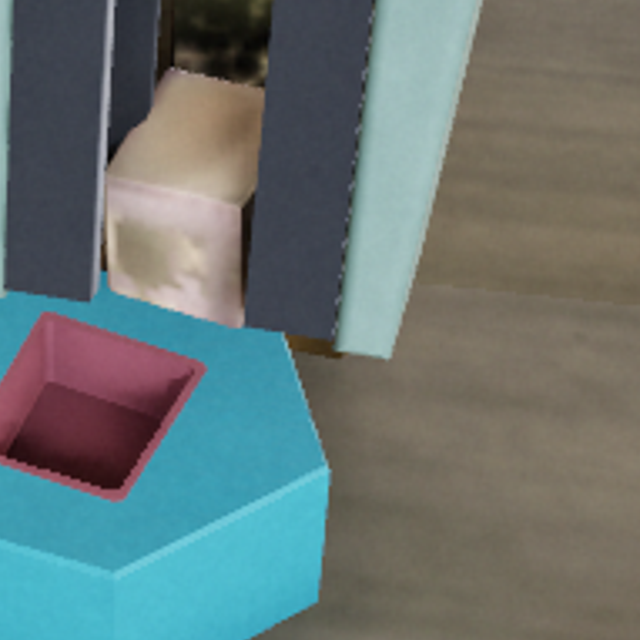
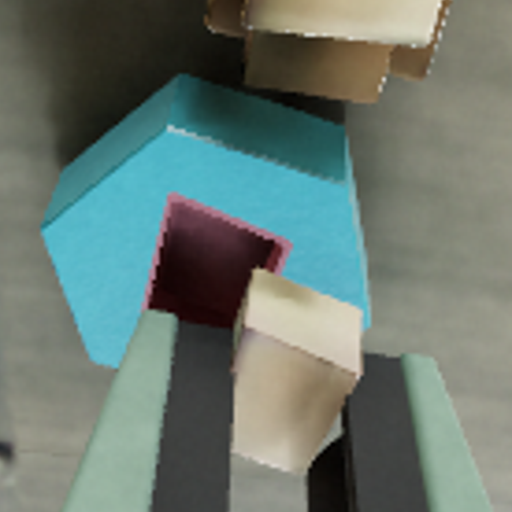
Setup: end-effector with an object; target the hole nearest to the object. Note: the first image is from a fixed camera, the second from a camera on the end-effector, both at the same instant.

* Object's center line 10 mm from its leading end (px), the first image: [208, 156]
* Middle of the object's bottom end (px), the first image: [203, 249]
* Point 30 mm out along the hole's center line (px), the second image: [186, 428]
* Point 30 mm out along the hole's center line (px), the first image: [81, 126]
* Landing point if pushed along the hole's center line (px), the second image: [286, 267]
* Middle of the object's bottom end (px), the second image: [282, 341]
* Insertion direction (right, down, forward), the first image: [0.01, 0.78, 0.62]
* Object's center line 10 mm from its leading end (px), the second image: [280, 396]
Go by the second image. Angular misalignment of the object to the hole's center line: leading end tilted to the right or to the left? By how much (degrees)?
0°
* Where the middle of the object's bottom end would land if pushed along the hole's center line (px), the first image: [197, 391]
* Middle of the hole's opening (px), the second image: [207, 279]
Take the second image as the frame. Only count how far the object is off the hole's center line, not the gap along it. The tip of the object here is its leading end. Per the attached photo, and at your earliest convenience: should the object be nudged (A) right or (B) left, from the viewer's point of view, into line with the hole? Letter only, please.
B
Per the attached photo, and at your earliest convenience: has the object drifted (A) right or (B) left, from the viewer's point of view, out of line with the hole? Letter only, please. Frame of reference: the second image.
A
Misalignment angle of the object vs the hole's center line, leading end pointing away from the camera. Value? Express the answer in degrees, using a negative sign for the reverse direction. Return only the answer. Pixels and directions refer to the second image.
-2
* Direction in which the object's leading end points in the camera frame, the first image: [0.01, 0.76, 0.65]
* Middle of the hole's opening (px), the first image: [80, 401]
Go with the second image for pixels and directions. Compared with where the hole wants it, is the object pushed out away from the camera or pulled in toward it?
Pulled in
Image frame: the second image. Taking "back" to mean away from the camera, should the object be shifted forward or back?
back
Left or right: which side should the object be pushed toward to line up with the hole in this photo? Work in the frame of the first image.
left
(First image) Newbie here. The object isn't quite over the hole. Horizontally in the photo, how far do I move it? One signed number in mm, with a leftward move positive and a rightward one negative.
+11.1 mm
